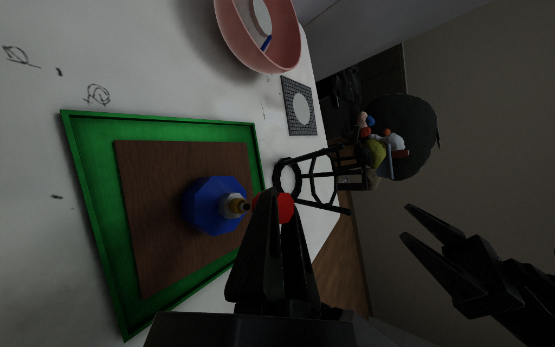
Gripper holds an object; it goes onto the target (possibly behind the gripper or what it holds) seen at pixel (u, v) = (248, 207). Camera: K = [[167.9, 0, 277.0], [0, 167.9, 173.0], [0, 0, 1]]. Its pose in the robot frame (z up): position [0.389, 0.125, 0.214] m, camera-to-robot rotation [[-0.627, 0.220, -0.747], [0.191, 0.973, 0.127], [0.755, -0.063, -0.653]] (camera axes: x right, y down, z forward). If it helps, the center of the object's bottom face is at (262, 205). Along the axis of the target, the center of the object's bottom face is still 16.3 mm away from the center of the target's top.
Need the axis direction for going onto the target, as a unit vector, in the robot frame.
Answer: [0.00, 0.00, -1.00]
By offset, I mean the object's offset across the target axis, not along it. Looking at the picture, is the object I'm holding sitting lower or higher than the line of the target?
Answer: higher
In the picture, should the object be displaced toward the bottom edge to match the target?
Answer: Yes
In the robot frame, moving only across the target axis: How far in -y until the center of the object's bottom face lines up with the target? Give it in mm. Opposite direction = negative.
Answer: -1
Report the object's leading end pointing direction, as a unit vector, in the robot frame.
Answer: [-0.03, 0.01, -1.00]
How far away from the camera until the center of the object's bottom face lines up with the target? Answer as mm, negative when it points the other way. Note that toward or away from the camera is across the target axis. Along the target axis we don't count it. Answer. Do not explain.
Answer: -2
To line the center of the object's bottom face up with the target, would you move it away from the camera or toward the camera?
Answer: toward
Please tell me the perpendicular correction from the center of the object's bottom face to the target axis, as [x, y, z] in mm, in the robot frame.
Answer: [2.9, 1.5, 0.0]
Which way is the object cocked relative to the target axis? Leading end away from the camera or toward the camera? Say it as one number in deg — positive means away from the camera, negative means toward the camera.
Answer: 2
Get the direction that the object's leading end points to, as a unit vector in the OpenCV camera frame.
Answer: [-0.73, 0.06, 0.68]
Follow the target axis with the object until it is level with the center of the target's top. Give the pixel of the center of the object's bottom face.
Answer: (250, 204)
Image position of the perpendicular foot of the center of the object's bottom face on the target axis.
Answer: (260, 208)
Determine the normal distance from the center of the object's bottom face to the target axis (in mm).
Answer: 3 mm
